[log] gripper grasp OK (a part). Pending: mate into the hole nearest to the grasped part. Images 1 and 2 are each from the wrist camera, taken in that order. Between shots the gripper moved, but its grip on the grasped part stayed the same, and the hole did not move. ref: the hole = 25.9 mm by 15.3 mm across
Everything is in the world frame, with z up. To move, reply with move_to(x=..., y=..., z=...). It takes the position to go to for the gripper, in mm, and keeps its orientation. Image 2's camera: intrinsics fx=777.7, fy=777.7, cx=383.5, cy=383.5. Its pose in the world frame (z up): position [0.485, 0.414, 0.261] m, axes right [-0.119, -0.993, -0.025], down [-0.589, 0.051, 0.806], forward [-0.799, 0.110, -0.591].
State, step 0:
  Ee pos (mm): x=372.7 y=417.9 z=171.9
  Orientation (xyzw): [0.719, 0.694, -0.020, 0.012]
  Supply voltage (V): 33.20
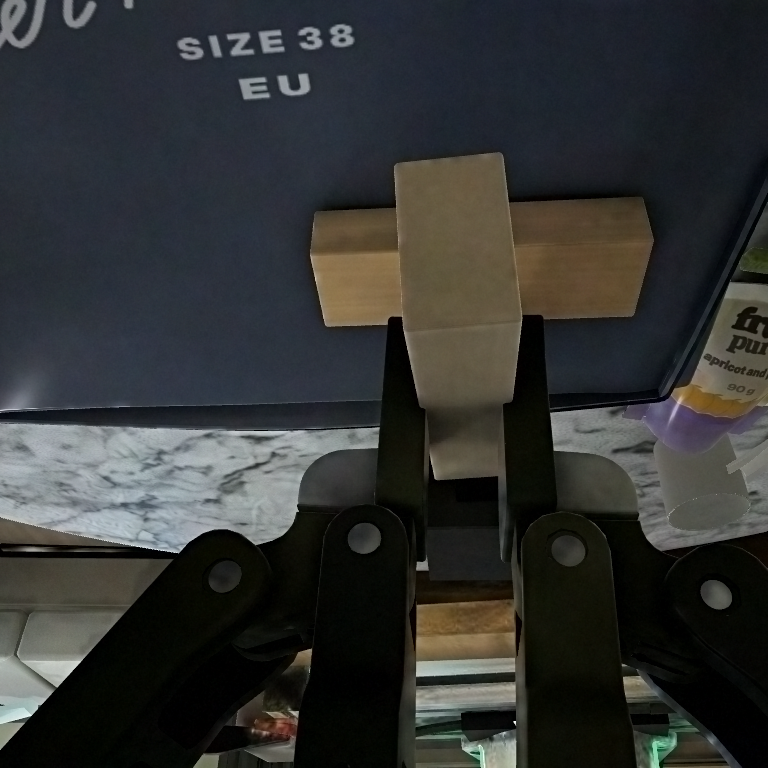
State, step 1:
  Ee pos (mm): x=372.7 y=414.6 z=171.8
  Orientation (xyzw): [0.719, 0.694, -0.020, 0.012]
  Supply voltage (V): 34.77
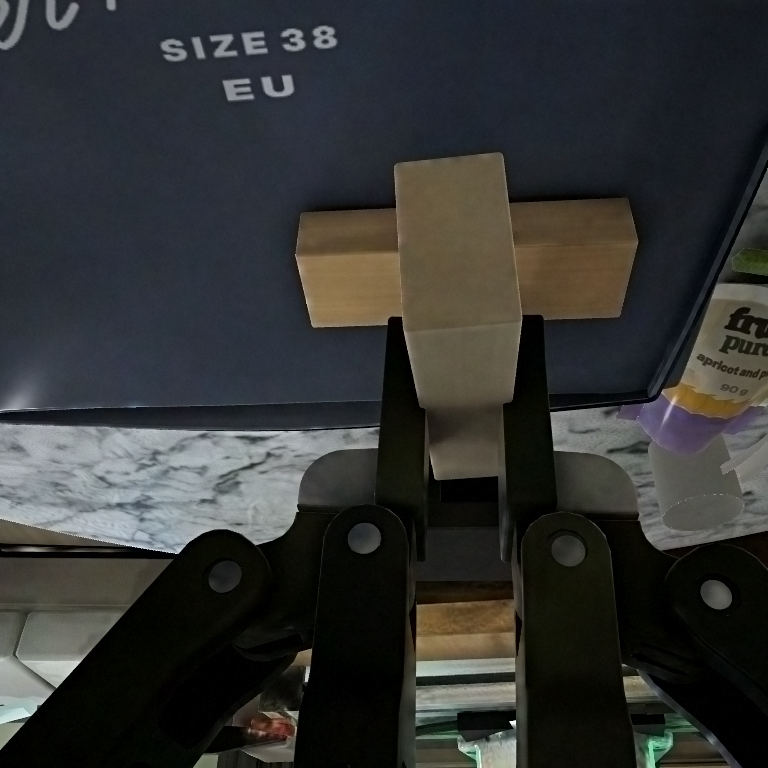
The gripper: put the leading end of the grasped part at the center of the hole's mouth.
move_to(x=366.5, y=412.9, z=175.0)
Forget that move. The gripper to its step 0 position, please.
move_to(x=372.7, y=417.9, z=171.9)
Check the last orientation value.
[0.719, 0.694, -0.020, 0.012]
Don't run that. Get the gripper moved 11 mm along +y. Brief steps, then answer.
Now at x=372.7 y=414.6 z=171.8
Move by x=0.0 y=11.0 z=0.0
x: 372.7 + 0.0 = 372.7
y: 414.6 + 11.0 = 425.6
z: 171.8 + 0.0 = 171.8
Final answer: move_to(x=372.7, y=425.6, z=171.8)
